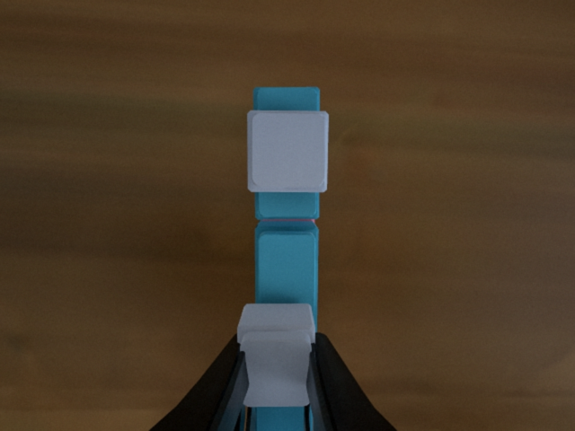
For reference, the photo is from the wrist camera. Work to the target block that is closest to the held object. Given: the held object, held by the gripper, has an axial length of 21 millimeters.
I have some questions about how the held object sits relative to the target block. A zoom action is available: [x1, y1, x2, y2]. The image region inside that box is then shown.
[100, 81, 450, 431]
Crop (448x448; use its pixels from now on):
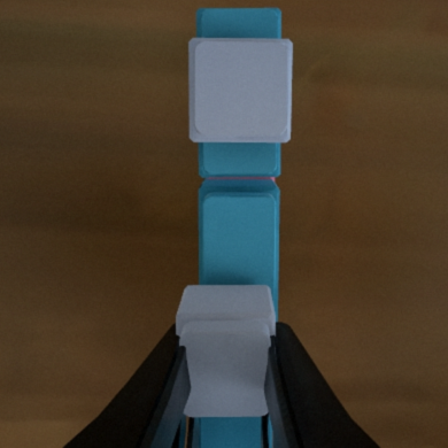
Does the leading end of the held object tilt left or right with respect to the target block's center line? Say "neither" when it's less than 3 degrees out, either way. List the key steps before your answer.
Leading end at (227, 325)
20 mm back along its center line: (225, 373)
If it were straight, that would be at (226, 373)
The difference has a component of 1.0 px left
At about 5.22 px/mm, that's 1.0 / 5.22 = 0.2 mm
Its tail end leans asin(0.2 / 20) = 1° that way, so its leading end points right
Final answer: neither
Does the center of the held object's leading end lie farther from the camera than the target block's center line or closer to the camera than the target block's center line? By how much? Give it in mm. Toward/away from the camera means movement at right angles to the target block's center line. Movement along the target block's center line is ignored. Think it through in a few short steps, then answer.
Leading end at (227, 325), target block at (239, 273)
Gap along the axis ≈ 1.8 mm
Pushed straight on, it lands at (227, 321)
Its miss has a component of 48.8 px farther from the camera
Scale that way ≈ 4.01 px/mm
Offset = 48.8 / 4.01 = 12.2 mm
Final answer: 12.2 mm farther
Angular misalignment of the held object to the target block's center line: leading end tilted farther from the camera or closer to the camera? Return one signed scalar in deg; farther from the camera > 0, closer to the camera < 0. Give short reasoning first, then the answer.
If it were straight, the held object would be seen about 26° from end-on
It's seen about 26° from end-on
Its tail end leans 26 - 26 = 0°
Final answer: 0
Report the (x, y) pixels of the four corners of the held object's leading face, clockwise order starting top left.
(184, 284), (270, 284), (269, 364), (186, 365)
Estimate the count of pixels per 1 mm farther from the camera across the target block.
4.1
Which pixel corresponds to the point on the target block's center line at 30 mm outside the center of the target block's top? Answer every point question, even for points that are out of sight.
(240, 333)
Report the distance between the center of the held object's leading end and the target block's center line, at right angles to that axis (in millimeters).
12.4
